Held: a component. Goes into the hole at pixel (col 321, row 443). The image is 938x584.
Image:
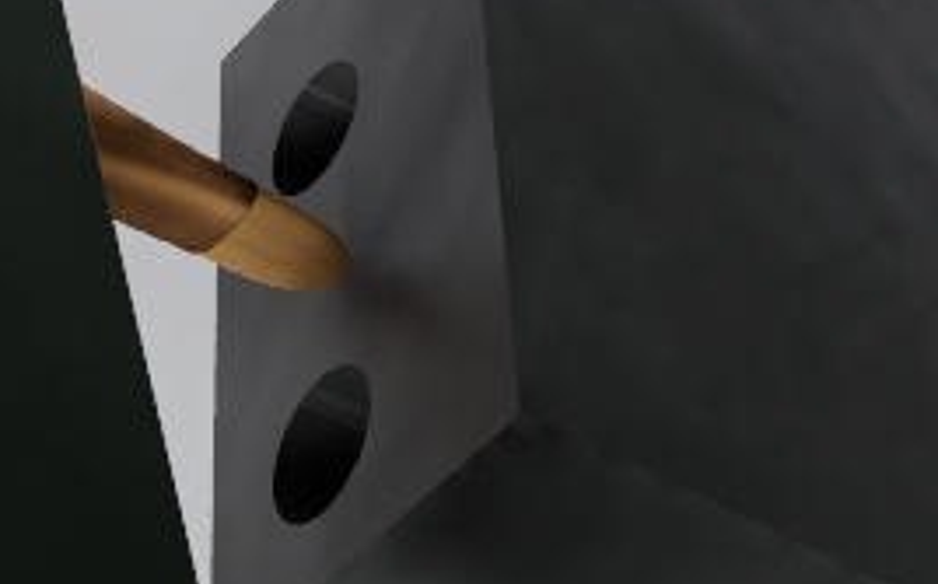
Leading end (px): (344, 278)
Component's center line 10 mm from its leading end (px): (203, 208)
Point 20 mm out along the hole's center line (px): (14, 304)
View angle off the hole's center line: 63°
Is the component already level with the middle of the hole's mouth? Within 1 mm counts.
Yes
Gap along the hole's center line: 0.3 mm
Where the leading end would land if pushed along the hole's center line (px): (349, 281)
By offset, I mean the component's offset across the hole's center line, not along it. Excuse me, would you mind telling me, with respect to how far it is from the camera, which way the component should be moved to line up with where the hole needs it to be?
Nearer the camera
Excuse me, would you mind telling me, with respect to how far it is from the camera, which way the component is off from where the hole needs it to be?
Too far from the camera
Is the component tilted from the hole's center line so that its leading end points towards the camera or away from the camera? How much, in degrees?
2° away
